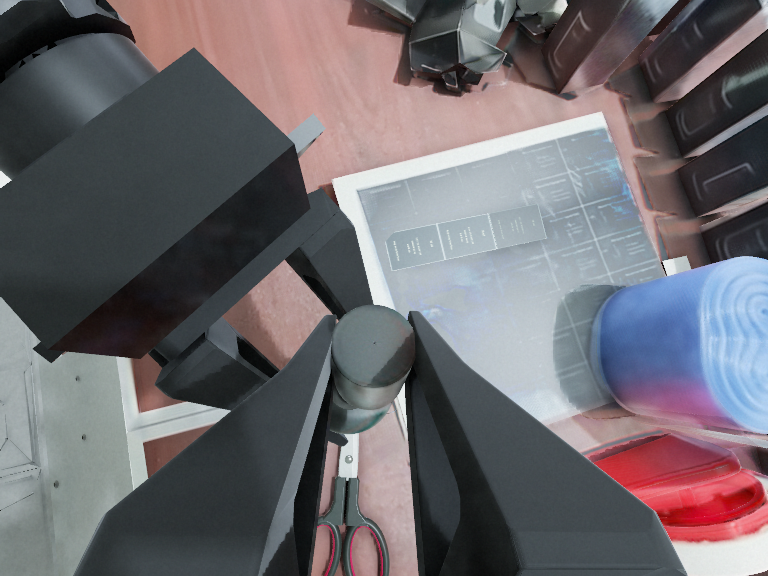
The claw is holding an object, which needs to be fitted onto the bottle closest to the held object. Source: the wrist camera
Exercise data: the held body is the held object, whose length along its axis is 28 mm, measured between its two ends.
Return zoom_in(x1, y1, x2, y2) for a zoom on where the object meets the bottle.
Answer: zoom_in(310, 340, 420, 450)
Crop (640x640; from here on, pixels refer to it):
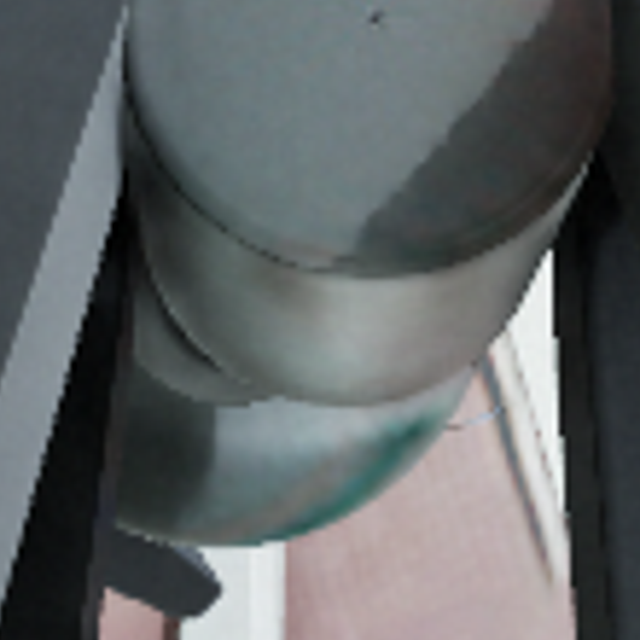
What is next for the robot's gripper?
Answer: Swing the object's back end 16.0 degrees down in the image, pivoting on its leading end. Move the object 5 mm left and 4 mm down in the image. Then push it straight on.
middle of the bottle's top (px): [239, 287]
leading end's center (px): [344, 202]
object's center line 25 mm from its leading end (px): [369, 44]
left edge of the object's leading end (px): [139, 203]
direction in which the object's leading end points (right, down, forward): [-0.07, 0.45, 0.89]
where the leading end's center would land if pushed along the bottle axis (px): [339, 201]
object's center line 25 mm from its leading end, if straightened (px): [375, 211]
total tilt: 16.0 degrees
